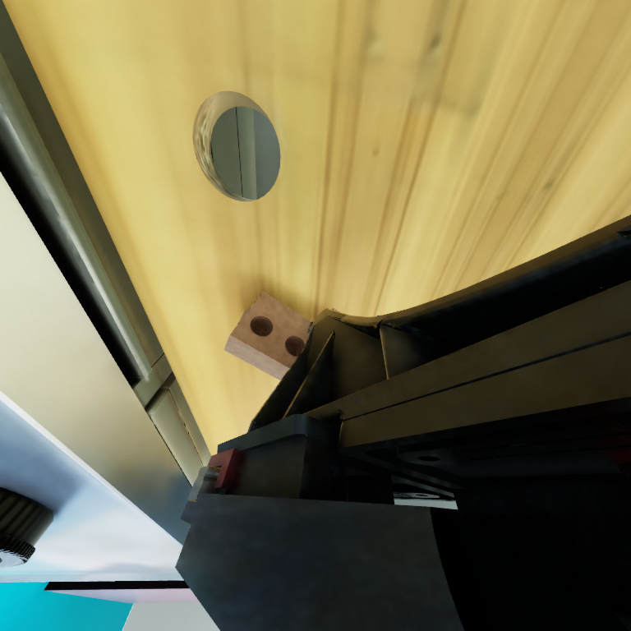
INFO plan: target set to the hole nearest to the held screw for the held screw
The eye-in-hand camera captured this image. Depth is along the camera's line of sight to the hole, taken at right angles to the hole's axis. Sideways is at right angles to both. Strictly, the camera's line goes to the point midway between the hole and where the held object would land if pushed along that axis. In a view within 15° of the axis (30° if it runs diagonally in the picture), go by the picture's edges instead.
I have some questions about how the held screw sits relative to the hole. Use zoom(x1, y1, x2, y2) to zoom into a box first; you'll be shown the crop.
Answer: zoom(250, 290, 350, 390)
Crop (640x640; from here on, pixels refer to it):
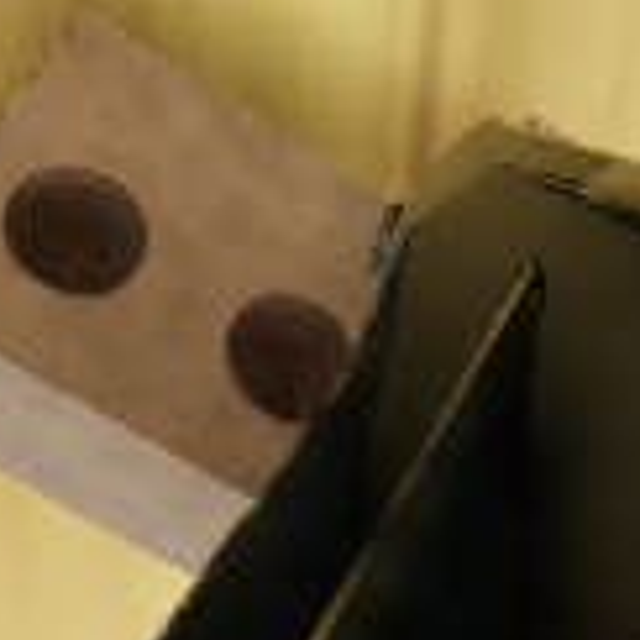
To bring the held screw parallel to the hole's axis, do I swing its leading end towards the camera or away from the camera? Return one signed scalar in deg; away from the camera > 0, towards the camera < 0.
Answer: 15
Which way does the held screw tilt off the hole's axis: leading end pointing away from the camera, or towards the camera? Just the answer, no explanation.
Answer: Towards
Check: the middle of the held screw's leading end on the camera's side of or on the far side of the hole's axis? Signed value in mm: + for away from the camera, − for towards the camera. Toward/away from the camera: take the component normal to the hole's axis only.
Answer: 5.1
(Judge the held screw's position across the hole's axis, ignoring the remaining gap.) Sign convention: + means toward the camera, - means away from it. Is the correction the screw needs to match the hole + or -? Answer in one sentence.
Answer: The correction is +.
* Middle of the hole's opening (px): [292, 356]
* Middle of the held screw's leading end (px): [379, 282]
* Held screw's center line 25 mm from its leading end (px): [531, 141]
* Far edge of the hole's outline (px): [334, 316]
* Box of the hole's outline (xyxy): [225, 291, 355, 423]
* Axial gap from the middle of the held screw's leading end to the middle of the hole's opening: 14.2 mm
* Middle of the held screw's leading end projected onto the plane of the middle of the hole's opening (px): [323, 334]
